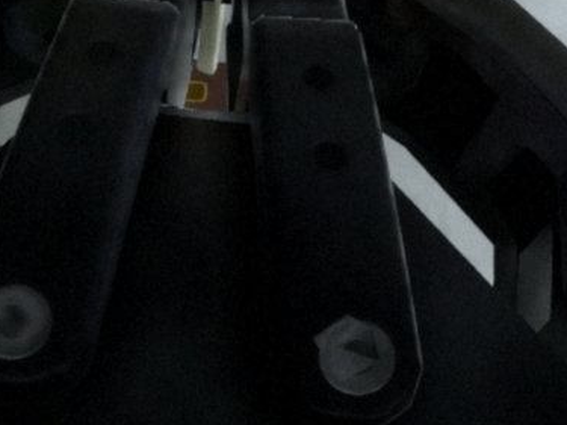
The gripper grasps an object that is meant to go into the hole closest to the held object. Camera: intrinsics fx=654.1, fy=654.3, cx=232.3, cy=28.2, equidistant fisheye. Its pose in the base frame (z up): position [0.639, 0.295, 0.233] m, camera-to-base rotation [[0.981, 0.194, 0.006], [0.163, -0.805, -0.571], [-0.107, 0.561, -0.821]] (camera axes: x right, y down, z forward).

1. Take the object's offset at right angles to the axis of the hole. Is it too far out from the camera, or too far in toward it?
Too far out from the camera, 3.3 mm.

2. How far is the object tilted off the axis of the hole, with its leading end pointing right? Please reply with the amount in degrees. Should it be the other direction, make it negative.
0.6

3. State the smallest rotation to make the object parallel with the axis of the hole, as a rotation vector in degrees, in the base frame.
[0, 0, -1]

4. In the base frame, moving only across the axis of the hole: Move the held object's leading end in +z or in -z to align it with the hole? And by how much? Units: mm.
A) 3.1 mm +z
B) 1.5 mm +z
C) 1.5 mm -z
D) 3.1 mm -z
A

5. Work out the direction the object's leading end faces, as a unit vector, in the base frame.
[0.01, -0.88, -0.47]

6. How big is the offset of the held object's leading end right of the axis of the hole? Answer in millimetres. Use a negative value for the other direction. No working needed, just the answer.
3.6

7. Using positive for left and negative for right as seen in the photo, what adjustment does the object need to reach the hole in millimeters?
+3.6 mm

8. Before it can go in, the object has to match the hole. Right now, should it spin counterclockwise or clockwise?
counterclockwise

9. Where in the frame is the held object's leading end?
[206, 67]

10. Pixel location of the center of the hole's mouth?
[193, 91]

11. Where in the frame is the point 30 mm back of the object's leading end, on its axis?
[211, 27]

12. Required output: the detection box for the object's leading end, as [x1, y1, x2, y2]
[196, 59, 216, 75]

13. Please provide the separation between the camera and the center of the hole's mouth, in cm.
23.5 cm

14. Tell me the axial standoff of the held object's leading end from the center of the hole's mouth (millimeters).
15.7 mm

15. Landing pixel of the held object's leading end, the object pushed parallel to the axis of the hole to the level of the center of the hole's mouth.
[204, 84]
